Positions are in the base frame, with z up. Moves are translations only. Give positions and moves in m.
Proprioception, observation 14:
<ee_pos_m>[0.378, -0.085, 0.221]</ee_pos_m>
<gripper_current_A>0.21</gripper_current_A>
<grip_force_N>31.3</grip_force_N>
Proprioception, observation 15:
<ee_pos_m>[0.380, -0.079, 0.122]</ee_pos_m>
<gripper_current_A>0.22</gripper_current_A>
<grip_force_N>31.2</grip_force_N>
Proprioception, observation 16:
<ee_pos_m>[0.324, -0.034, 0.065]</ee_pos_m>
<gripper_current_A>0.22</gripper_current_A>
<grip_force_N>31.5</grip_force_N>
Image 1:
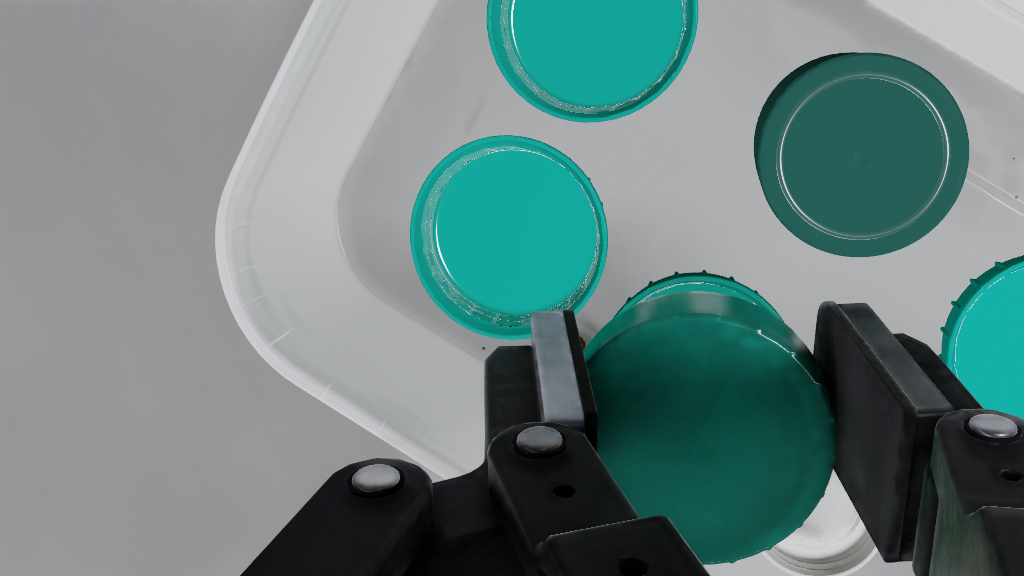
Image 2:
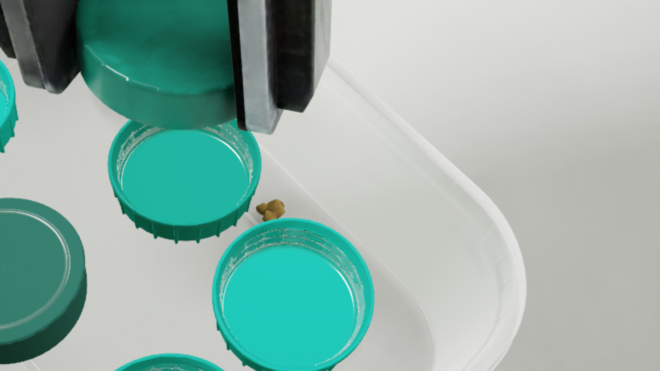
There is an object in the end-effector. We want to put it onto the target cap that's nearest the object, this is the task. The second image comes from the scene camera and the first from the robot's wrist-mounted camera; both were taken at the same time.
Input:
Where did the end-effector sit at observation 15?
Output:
[0.380, -0.079, 0.122]
